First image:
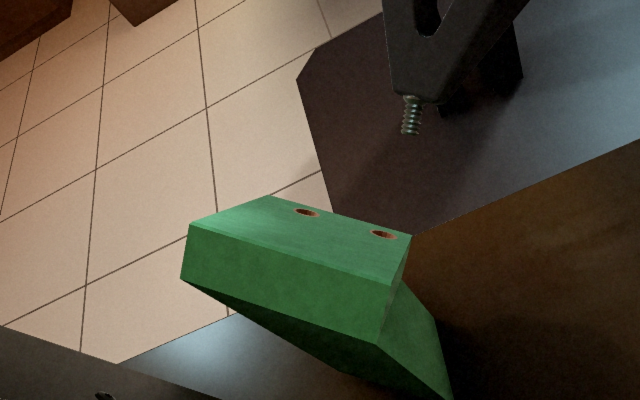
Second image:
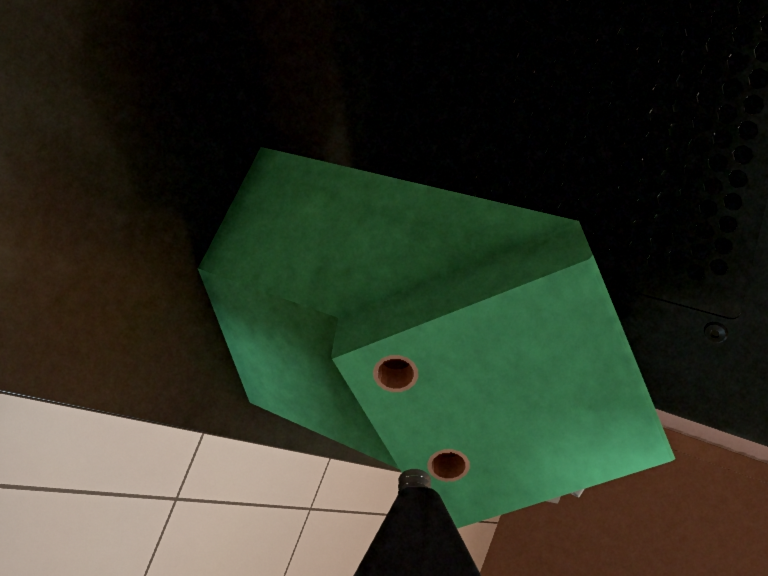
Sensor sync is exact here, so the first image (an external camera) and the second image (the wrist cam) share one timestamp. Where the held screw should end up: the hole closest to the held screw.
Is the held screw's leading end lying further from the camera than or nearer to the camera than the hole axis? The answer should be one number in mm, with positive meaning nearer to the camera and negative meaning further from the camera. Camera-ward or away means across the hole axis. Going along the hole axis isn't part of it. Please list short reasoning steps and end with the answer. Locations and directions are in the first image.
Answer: The first image: leading end at (408, 134), hole at (383, 234)
The second image: leading end at (414, 477), hole at (395, 373)
Let g be the gap along the axis, d the offset away from the first image's camera, and s the offset to the right in the first image
s ≈ 0.0 mm
In the first image it looks 26.9 mm out along the axis: 0.97 g + 0.23 d = 26.9
In the second image it looks 3.5 mm across the axis (right is positive): -0.84 d - 0.55 s = 3.5
Solving: g = 28.7 mm, d = -4.2 mm
So: 4.2
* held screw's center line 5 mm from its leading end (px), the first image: (412, 115)
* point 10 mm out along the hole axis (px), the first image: (392, 200)
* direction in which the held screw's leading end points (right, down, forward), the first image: [-0.17, 0.97, 0.16]
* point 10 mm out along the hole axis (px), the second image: (393, 408)
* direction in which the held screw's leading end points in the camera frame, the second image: [0.04, -0.54, 0.84]
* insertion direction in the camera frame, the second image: [0.04, -0.49, 0.87]
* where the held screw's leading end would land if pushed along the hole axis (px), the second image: (416, 364)
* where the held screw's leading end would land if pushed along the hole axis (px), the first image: (382, 237)

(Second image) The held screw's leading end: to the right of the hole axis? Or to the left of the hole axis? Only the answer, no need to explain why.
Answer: right

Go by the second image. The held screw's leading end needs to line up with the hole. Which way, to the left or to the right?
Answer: left
